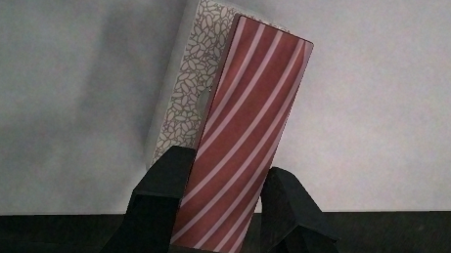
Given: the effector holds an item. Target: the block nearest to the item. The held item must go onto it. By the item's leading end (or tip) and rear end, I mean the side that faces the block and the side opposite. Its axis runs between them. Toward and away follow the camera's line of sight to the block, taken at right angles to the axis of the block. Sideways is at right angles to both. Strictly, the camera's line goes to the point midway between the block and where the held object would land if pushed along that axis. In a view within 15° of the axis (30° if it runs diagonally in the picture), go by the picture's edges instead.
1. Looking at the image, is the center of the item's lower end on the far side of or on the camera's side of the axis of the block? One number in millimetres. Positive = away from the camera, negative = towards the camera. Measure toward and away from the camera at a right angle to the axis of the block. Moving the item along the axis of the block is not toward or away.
+2
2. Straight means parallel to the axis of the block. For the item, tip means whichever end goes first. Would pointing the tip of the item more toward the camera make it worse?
No
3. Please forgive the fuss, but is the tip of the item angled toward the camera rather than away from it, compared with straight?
No
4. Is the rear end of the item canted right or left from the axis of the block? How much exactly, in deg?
0.7 degrees left
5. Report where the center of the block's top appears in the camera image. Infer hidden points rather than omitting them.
(217, 105)
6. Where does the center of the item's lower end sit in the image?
(235, 136)
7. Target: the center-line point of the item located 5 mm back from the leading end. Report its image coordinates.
(237, 140)
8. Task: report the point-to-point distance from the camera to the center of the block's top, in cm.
18.1 cm
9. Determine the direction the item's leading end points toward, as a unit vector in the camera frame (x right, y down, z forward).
[-0.27, -0.31, 0.91]
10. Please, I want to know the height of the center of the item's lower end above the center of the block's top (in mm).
24
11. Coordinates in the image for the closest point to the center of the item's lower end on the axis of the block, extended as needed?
(232, 131)
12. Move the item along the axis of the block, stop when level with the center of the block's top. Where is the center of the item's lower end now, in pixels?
(219, 109)
